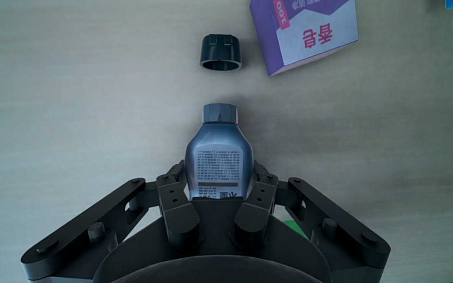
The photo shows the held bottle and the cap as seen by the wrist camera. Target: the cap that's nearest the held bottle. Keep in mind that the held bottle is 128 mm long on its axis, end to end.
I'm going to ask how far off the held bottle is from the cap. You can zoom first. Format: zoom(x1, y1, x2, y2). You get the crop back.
zoom(160, 30, 340, 210)
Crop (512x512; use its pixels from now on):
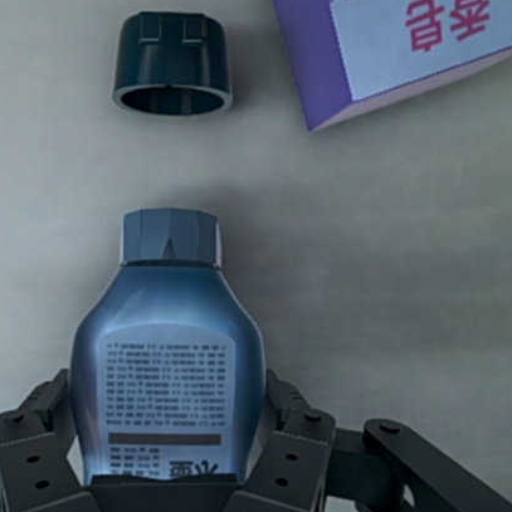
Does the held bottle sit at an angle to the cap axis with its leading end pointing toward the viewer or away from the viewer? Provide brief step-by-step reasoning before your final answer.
If it were straight, the held bottle would be seen about 91° from end-on
It's seen about 75° from end-on
Its rear end leans 91 - 75 = 16° toward the viewer, so its leading end points away from the viewer
Answer: away
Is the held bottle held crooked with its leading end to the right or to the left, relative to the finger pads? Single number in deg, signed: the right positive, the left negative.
1
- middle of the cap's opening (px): (172, 102)
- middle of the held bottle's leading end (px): (170, 221)
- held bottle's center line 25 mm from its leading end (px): (169, 292)
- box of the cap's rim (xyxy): [120, 86, 224, 115]
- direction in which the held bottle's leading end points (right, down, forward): [0.02, -1.00, 0.02]
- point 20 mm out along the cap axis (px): (172, 166)
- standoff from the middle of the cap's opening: 38.7 mm
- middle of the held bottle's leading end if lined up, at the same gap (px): (171, 221)
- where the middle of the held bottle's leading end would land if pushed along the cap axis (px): (172, 100)
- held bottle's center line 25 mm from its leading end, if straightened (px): (170, 291)
